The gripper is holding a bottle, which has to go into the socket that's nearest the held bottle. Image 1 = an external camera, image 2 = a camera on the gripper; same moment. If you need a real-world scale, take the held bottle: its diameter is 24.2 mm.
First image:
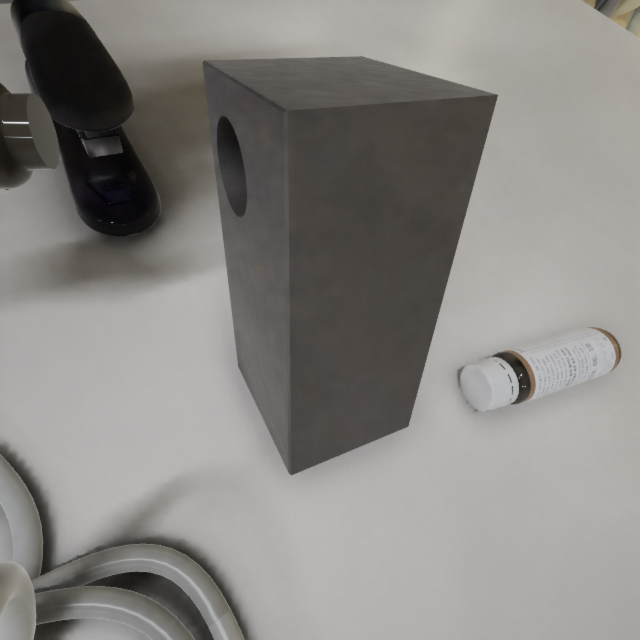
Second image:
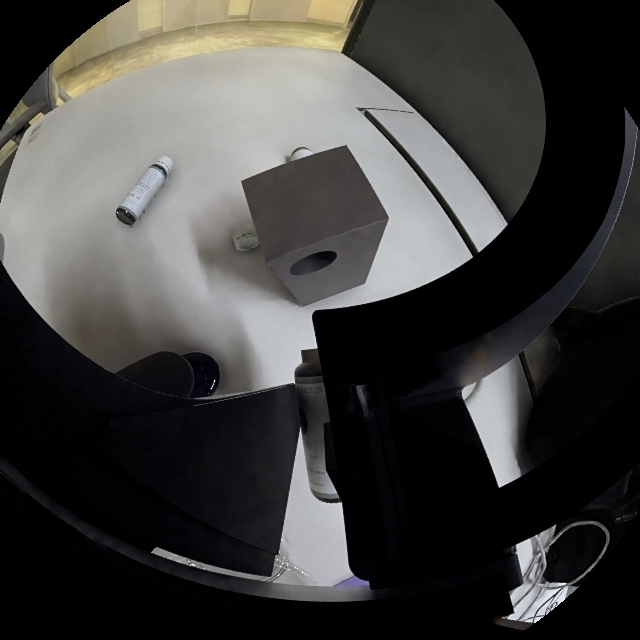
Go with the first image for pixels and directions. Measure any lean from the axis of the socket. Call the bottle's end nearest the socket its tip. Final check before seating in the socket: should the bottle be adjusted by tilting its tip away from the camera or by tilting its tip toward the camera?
It should be adjusted by tilting its tip 13° away from the camera.

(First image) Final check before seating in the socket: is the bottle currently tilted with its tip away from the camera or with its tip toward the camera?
It is tilted with its tip 13° toward the camera.

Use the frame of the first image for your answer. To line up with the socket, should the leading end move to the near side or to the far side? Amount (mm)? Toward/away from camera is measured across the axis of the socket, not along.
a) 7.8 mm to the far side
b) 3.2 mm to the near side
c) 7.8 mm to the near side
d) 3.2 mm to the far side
c

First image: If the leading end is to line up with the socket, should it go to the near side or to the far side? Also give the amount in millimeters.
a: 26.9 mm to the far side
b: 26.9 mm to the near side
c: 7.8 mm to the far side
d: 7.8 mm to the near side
d

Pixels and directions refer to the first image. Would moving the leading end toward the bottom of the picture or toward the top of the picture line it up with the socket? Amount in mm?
12.3 mm down

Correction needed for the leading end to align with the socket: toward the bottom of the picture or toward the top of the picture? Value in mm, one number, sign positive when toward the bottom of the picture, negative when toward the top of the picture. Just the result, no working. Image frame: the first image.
12.3

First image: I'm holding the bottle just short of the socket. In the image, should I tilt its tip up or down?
Up

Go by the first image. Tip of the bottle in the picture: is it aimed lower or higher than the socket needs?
lower

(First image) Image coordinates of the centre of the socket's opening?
(231, 168)

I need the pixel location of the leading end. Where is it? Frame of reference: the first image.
(44, 132)

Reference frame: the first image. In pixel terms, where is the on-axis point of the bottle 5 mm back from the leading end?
(20, 133)

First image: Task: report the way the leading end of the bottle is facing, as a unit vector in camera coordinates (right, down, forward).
[0.98, -0.11, 0.19]

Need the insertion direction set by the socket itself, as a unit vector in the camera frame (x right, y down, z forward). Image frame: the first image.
[0.90, -0.25, 0.37]

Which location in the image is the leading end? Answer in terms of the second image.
(319, 348)

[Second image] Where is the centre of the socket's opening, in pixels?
(313, 263)

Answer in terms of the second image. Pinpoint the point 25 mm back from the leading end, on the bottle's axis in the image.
(325, 404)

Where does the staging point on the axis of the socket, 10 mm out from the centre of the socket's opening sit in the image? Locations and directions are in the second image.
(320, 281)

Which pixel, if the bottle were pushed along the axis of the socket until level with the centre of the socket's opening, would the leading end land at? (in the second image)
(289, 265)

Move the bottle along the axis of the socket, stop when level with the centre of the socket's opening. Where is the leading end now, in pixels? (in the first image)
(215, 119)

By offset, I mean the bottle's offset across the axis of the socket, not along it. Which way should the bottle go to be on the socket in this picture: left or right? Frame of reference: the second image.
right

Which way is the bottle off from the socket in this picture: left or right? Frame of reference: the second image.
left
